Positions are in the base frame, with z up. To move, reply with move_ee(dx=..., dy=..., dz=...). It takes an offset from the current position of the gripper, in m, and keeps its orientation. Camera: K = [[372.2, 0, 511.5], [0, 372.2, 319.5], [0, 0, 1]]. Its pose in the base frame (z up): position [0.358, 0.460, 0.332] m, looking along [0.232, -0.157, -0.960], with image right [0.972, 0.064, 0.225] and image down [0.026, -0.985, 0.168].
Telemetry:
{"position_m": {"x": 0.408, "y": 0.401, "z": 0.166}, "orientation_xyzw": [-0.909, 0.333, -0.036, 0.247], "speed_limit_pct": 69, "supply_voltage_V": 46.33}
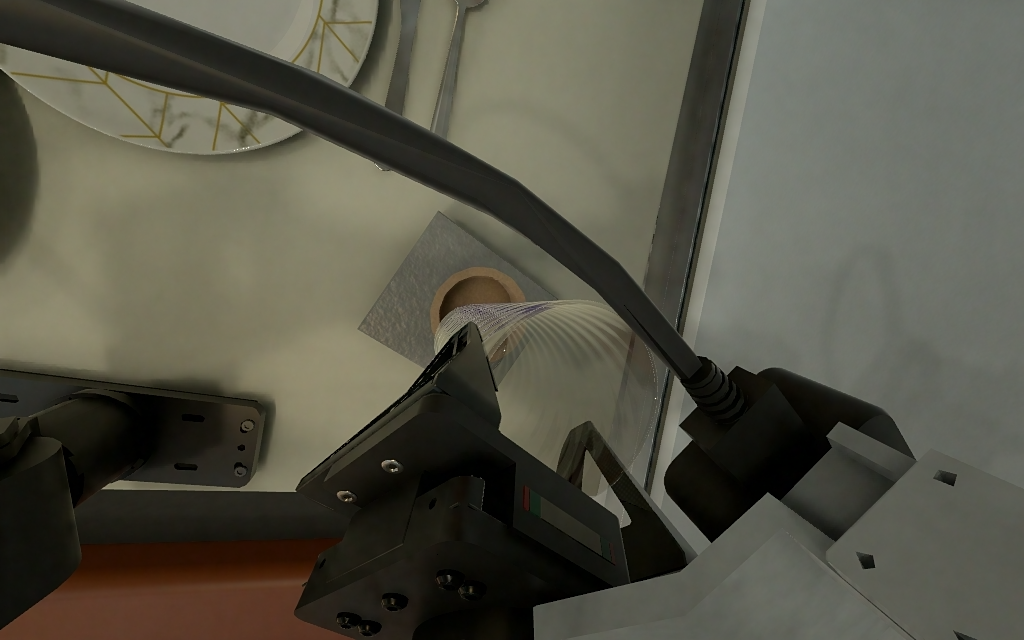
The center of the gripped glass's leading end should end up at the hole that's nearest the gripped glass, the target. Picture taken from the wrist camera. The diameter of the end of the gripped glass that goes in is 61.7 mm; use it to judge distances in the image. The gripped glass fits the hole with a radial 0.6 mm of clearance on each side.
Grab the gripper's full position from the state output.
{"x": 0.408, "y": 0.401, "z": 0.166}
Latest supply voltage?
46.33 V
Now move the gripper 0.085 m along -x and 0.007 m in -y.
move_ee(dx=-0.085, dy=-0.007, dz=0.000)
